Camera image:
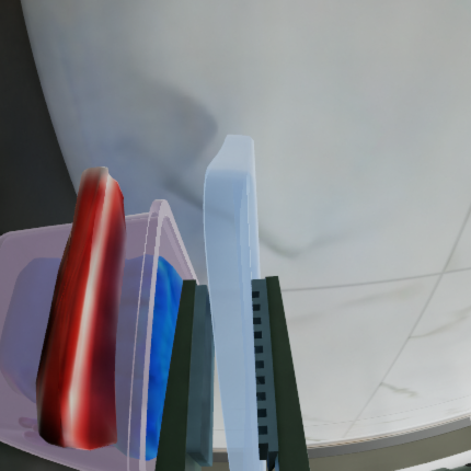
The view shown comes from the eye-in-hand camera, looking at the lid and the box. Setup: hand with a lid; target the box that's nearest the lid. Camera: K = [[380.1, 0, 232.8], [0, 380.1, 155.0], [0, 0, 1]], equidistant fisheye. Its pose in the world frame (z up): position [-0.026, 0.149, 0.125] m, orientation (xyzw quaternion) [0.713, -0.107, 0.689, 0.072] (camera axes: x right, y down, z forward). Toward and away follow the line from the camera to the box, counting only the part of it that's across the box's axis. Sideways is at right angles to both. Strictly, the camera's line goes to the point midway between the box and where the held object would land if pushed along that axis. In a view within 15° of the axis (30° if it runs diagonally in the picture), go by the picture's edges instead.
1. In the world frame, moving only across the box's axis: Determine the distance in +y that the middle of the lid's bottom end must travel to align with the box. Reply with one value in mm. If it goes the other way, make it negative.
-28
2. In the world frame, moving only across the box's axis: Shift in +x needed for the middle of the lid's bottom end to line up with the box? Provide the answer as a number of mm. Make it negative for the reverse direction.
6
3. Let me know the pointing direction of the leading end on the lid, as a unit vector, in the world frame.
[0.01, -0.01, -1.00]
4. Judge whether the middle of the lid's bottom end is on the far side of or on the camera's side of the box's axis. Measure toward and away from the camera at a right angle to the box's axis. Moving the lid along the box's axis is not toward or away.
camera's side
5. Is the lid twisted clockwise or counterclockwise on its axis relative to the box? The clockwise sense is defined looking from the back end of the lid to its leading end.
clockwise
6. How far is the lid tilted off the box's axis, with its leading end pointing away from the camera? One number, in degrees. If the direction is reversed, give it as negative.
1.0
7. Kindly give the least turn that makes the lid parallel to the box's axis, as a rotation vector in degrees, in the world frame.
[1, 1, 0]
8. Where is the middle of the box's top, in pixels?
[191, 368]
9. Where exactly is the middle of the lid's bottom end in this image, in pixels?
[234, 340]
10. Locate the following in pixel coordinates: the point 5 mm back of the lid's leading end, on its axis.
[244, 339]
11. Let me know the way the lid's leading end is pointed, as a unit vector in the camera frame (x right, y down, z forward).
[-1.00, 0.05, 0.06]
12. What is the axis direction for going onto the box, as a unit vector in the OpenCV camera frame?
[-1.00, 0.05, 0.04]
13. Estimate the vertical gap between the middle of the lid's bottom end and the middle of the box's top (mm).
26 mm
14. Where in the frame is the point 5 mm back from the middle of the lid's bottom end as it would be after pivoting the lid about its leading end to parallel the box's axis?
[244, 339]
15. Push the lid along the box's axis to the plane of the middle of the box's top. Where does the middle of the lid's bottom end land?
[183, 340]
